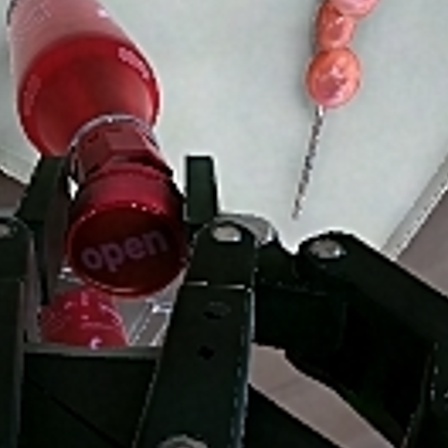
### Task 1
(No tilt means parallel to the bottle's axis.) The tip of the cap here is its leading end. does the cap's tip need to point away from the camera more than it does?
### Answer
no
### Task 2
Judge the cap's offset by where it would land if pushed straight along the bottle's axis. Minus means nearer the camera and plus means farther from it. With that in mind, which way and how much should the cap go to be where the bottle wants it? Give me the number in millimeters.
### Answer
-4 mm
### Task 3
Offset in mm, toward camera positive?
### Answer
-4 mm
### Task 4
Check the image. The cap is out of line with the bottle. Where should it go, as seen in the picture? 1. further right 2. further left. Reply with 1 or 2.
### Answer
1
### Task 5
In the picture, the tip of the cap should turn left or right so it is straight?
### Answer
left
